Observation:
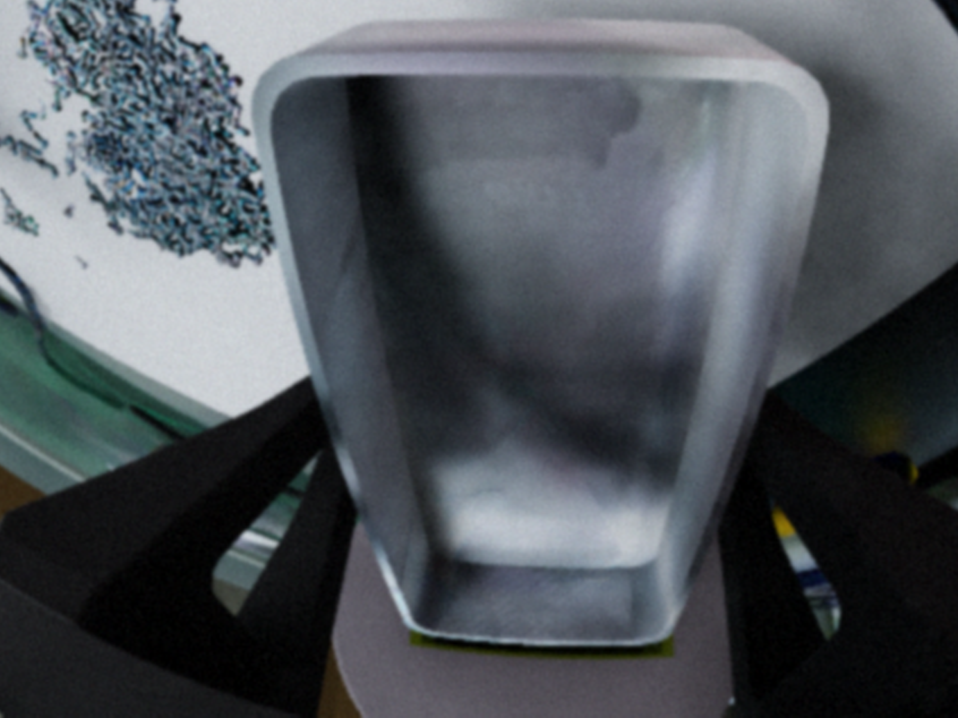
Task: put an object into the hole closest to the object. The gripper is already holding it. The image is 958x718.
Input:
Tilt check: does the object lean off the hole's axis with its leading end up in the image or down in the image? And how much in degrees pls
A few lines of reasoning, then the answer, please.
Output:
Leading end at (539, 602)
50 mm back along its center line: (539, 502)
If it were straight, that would be at (552, 562)
The difference has a component of 62.0 px up in the image
At about 4.52 px/mm, that's 62.0 / 4.52 = 13.7 mm
Its back end leans asin(13.7 / 50) = 16° that way, so its leading end points down in the image
Final answer: Down, 16°
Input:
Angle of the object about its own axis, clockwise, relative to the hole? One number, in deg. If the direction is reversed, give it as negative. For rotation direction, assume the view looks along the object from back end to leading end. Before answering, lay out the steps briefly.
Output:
Across its leading end, its midline runs from (428, 593) to (652, 602)
Matched to the hole, that would run from (428, 594) to (652, 601)
So it's rolled about 0°
Final answer: 0
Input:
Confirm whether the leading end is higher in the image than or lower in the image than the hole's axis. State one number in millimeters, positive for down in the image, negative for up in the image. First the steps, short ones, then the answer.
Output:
Leading end at (539, 602), hole at (544, 609)
Gap along the axis ≈ 11.9 mm
Pushed straight in, it lands at (537, 608)
Its miss has a component of 0.1 px up in the image
Scale that way ≈ 3.18 px/mm
Offset = 0.1 / 3.18 = 0.0 mm
Final answer: 0.0
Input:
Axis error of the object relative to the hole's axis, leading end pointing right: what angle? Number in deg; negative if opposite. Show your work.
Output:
Leading end at (539, 602)
50 mm back along its center line: (539, 502)
If it were straight, that would be at (552, 562)
The difference has a component of 12.3 px left
At about 5.01 px/mm, that's 12.3 / 5.01 = 2.5 mm
Its back end leans asin(2.5 / 50) = 3° that way, so its leading end points right
Final answer: 3
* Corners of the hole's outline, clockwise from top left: (432, 555), (659, 566), (662, 653), (421, 642)
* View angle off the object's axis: 26°
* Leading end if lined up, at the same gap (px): (547, 602)
